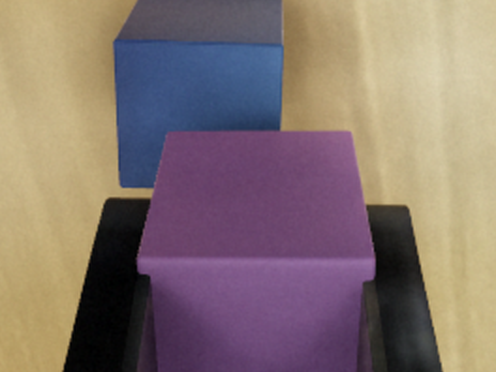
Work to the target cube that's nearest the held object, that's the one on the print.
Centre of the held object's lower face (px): (260, 204)
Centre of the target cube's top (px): (198, 120)
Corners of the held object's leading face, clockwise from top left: (166, 128), (352, 128), (346, 273), (177, 273)
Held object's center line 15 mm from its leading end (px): (258, 281)
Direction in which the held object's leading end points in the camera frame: [0.02, -0.38, 0.92]
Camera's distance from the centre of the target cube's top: 11.5 cm
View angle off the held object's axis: 38°
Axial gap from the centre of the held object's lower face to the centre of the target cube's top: 9.9 mm
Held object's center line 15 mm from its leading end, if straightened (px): (257, 273)
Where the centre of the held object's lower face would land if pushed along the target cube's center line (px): (261, 168)

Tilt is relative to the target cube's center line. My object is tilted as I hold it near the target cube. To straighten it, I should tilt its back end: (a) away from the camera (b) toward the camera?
b

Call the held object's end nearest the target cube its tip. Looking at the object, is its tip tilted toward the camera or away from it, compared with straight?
toward

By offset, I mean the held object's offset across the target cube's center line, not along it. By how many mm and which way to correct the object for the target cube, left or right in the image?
10.7 mm left

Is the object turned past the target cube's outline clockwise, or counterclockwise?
counterclockwise

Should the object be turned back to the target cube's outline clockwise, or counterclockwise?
clockwise

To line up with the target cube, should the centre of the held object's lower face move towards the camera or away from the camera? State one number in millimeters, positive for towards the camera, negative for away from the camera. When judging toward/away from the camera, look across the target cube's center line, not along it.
7.1

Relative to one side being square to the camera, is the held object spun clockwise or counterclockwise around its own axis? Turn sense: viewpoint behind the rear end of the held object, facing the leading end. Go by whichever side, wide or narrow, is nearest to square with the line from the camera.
Counterclockwise
